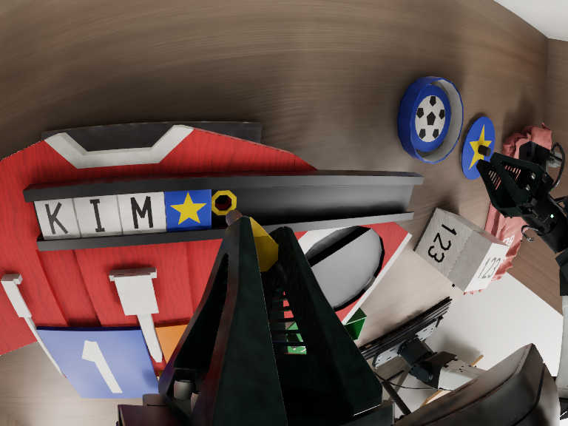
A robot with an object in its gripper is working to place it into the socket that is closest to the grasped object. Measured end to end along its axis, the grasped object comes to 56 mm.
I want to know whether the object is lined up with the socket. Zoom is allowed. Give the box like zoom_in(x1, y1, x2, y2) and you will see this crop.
zoom_in(190, 150, 290, 250)
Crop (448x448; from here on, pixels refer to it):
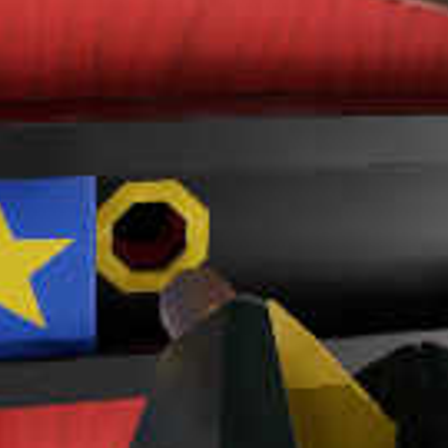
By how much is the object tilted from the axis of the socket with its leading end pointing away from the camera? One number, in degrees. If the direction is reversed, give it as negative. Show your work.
Leading end at (190, 296)
10 mm back along its center line: (206, 318)
If it were straight, that would be at (207, 332)
The difference has a component of 12.0 px nearer to the camera
At about 7.04 px/mm, that's 12.0 / 7.04 = 1.7 mm
Its tail end leans asin(1.7 / 10) = 10° that way, so its leading end points further from the camera
=> 10
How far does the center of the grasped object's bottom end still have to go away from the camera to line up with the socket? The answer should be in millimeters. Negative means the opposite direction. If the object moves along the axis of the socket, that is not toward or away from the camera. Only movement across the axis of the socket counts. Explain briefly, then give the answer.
Leading end at (190, 296), socket at (149, 237)
Gap along the axis ≈ 27.6 mm
Pushed straight in, it lands at (153, 214)
Its miss has a component of 19.6 px nearer to the camera
Scale that way ≈ 6.04 px/mm
Offset = 19.6 / 6.04 = 3.2 mm
=> 3.2
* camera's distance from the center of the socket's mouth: 18.8 cm
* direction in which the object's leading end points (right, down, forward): [-0.36, -0.27, 0.89]
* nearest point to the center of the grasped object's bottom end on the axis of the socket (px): (185, 322)
